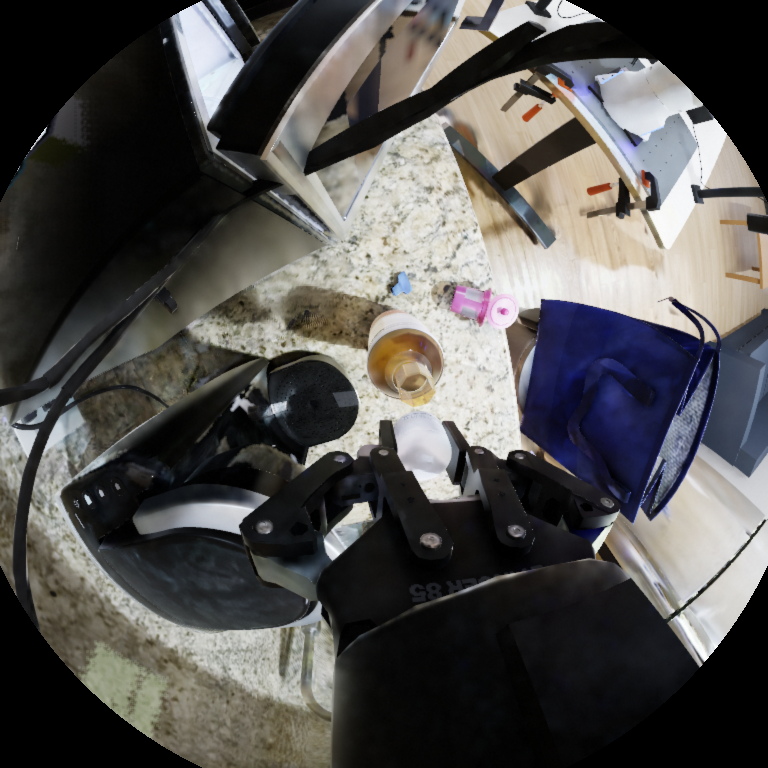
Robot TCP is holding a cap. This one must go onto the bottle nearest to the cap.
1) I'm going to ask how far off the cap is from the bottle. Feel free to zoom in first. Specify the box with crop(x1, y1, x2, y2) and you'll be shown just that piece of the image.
crop(340, 340, 480, 480)
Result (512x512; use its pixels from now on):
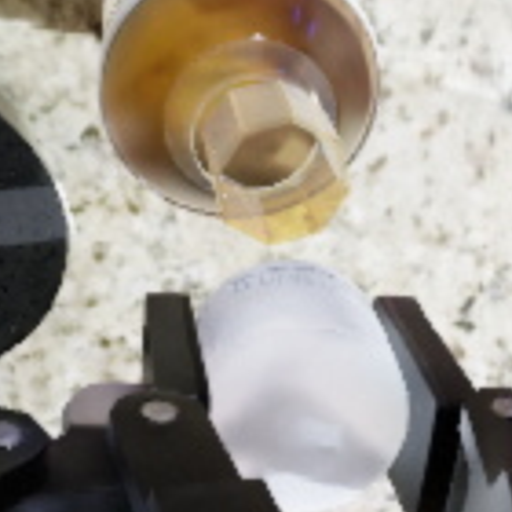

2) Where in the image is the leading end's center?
(285, 350)

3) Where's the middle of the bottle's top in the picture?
(281, 182)

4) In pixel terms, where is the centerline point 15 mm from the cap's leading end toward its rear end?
(294, 395)

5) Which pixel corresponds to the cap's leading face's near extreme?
(257, 263)

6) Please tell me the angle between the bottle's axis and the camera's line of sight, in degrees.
23

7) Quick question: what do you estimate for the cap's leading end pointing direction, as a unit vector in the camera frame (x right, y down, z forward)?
[0.02, -0.26, 0.96]

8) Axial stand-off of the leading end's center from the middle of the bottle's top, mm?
34.9 mm

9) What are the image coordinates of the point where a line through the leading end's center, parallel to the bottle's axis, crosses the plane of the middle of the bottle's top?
(259, 254)

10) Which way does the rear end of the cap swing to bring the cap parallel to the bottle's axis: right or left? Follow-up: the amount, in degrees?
1° right

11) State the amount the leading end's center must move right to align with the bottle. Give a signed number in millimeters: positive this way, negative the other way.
7.7

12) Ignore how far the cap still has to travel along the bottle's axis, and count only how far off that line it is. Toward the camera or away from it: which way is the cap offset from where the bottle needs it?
Away

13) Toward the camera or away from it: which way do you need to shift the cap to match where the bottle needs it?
Toward
